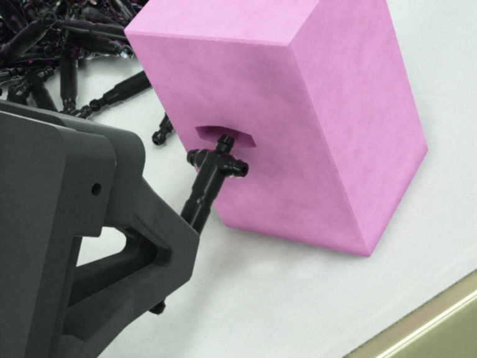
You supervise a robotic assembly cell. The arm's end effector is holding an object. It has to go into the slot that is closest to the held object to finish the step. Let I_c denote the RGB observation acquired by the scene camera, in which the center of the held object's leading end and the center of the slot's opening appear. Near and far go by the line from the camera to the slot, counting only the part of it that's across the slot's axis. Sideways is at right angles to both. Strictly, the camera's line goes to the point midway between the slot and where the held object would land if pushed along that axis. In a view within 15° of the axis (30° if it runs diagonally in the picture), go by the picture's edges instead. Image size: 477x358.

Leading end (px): (228, 137)
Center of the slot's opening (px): (225, 136)
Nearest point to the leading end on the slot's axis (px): (221, 141)
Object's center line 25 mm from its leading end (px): (196, 211)
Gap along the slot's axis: 2.1 mm
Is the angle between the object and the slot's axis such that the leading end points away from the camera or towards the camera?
Towards
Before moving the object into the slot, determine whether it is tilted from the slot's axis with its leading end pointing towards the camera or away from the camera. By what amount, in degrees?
18 deg towards
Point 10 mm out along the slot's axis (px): (209, 159)
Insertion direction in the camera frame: [0.48, -0.71, 0.51]
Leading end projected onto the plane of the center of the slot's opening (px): (231, 132)
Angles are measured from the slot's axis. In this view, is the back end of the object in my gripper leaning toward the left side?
No
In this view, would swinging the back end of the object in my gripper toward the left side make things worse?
No
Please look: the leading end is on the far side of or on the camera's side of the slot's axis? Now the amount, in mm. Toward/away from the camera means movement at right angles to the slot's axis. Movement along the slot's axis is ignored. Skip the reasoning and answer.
4.1 mm to the camera's side
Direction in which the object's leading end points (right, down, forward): [0.38, -0.90, 0.20]
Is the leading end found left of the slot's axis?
No
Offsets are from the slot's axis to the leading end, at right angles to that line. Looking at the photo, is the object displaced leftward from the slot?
No
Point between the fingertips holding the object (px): (180, 252)
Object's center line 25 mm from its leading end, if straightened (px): (186, 196)
